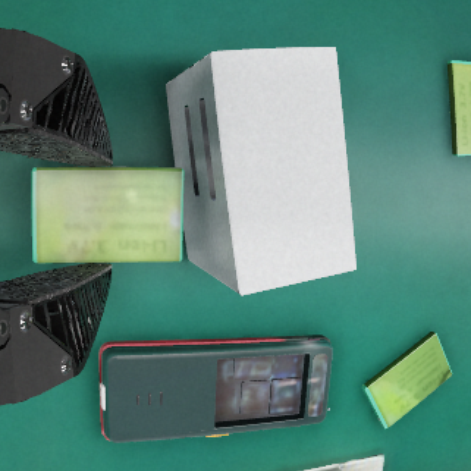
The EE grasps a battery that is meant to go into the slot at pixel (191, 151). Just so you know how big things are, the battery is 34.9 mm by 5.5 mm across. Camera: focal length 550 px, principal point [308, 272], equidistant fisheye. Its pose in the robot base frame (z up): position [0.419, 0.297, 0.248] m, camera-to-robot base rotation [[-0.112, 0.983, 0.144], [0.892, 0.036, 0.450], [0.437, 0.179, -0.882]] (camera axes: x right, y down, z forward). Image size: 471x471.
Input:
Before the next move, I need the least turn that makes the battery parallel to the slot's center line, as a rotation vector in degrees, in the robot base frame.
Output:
[-7, -2, 9]
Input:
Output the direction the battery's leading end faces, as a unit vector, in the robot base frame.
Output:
[-0.07, 0.99, 0.13]
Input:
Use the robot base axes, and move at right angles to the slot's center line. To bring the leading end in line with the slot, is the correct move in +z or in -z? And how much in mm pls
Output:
Can't tell exactly from this view: probably between 16.0 mm -z and 6.0 mm -z. A closer look or another angle would help.
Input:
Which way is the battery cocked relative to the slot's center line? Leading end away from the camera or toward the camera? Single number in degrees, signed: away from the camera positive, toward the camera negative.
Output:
-7
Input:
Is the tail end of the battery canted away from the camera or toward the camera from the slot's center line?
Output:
Away
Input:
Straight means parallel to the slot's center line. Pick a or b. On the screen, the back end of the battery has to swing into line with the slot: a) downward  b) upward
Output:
a
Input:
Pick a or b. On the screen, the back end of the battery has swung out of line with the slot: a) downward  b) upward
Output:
b
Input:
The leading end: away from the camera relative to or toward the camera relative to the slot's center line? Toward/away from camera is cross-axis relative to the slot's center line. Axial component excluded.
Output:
Toward
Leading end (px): [182, 214]
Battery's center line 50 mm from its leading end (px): [48, 215]
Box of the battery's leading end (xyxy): [181, 167, 184, 262]
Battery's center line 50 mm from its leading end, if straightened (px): [49, 239]
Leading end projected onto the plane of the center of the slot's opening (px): [208, 210]
